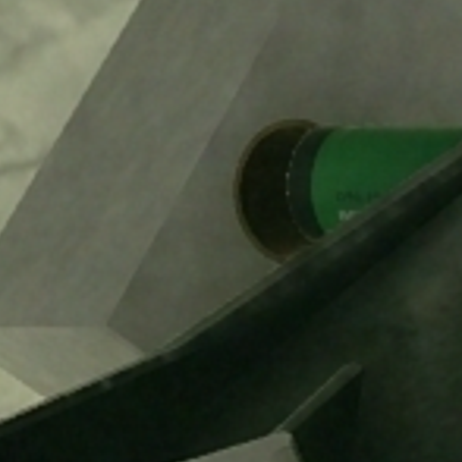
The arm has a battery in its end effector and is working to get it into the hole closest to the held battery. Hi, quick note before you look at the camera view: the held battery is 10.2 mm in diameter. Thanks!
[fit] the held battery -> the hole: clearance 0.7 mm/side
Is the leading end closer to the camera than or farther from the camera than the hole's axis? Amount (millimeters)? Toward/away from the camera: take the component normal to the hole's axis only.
0.4 mm closer
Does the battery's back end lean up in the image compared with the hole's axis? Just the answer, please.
No
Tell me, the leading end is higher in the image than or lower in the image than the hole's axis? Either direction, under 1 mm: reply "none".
none
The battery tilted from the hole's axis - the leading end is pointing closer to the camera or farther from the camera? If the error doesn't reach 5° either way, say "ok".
Closer
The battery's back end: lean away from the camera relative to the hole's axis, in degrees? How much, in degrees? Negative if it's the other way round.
17.4
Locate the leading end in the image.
(319, 184)
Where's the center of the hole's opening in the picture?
(296, 192)
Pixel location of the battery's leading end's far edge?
(356, 179)
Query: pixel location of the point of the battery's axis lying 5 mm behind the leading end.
(364, 185)
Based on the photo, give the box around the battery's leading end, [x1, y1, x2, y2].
[281, 125, 356, 243]
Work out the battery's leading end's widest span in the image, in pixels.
119
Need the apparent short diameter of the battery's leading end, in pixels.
75
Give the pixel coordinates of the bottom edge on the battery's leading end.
(320, 244)
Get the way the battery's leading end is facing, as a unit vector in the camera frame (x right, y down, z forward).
[-0.77, 0.09, 0.63]
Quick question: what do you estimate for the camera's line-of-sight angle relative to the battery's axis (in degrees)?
49.7
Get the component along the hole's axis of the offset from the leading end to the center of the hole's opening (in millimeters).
4.5
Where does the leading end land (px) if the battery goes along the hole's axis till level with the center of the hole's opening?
(292, 186)
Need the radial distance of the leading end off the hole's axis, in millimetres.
0.6
